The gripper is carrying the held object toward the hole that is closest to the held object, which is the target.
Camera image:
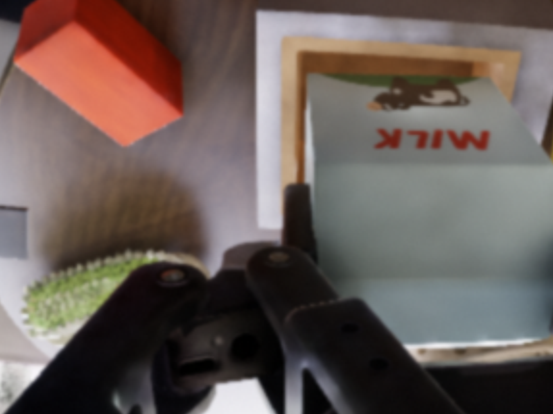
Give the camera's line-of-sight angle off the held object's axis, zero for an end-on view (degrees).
28°
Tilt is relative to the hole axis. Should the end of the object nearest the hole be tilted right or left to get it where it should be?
right
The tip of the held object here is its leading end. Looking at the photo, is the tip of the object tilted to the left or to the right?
To the left.
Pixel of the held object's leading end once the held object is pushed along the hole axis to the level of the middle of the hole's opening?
(393, 142)
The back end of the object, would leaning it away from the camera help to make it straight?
Yes
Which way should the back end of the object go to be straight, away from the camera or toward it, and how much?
Away from the camera, 10 degrees.
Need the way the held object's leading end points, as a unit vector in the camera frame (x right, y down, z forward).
[-0.02, -0.43, 0.90]
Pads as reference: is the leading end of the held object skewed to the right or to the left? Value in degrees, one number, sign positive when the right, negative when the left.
0
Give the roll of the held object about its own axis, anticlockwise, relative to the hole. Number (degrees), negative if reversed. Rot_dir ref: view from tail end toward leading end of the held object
1
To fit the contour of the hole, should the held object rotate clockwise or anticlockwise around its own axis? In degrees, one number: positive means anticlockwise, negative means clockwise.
-1
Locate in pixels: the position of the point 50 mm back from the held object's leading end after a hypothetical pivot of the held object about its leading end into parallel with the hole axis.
(405, 287)
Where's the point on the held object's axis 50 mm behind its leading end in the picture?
(423, 257)
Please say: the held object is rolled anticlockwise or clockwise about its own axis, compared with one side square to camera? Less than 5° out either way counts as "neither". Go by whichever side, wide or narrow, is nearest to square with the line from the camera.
clockwise
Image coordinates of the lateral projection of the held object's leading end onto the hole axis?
(394, 153)
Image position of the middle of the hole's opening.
(392, 139)
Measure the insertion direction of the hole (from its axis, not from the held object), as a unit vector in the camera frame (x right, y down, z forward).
[0.05, -0.60, 0.80]
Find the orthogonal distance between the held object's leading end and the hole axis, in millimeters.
1.0 mm
